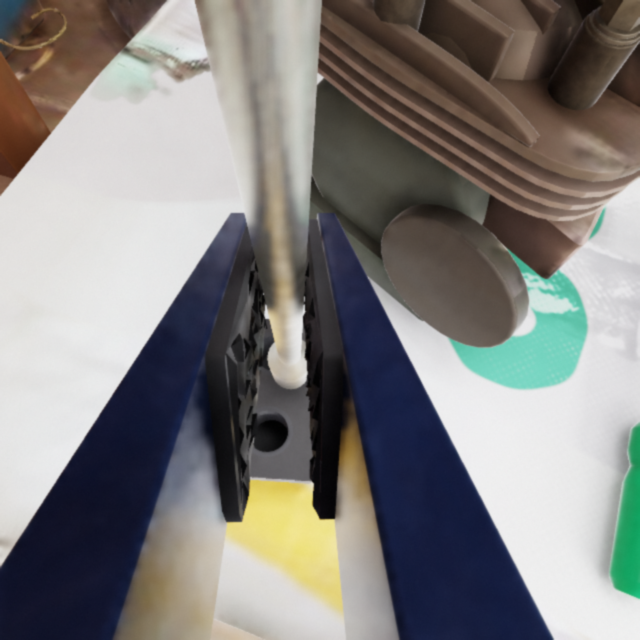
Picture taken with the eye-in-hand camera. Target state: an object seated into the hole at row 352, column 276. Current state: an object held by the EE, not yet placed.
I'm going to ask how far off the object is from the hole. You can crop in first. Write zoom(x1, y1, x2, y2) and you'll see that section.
zoom(220, 280, 390, 450)
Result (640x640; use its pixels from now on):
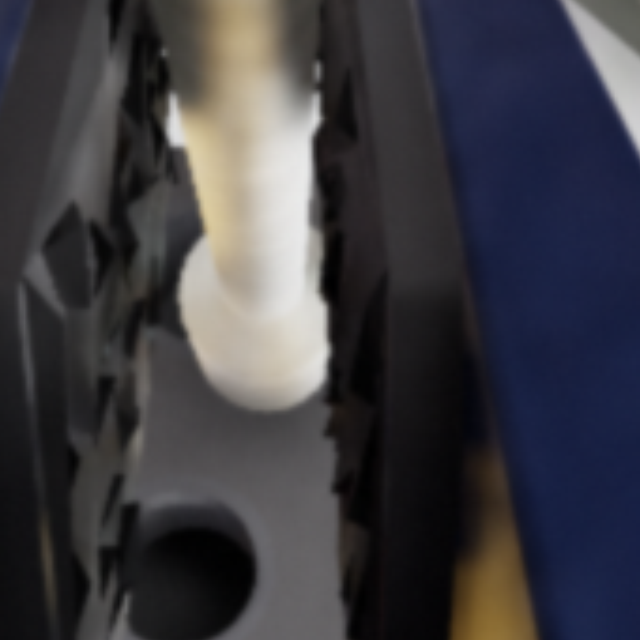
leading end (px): [267, 342]
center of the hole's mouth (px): [210, 274]
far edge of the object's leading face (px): [259, 274]
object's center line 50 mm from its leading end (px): [254, 267]
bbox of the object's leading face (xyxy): [197, 273, 336, 411]
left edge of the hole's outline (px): [138, 283]
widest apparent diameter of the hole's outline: 146 px
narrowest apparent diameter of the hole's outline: 135 px
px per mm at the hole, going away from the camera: 7.5
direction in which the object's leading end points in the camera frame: [-0.04, 0.25, 0.97]
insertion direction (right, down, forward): [-0.05, 0.38, 0.93]
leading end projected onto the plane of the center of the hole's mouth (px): [267, 355]
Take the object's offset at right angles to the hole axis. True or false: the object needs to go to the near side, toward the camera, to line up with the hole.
False
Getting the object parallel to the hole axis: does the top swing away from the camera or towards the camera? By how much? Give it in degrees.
away, 7 degrees
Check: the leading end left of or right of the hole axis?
right
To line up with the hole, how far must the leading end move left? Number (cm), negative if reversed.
0.6
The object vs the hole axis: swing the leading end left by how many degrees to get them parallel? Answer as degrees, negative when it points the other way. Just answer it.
1
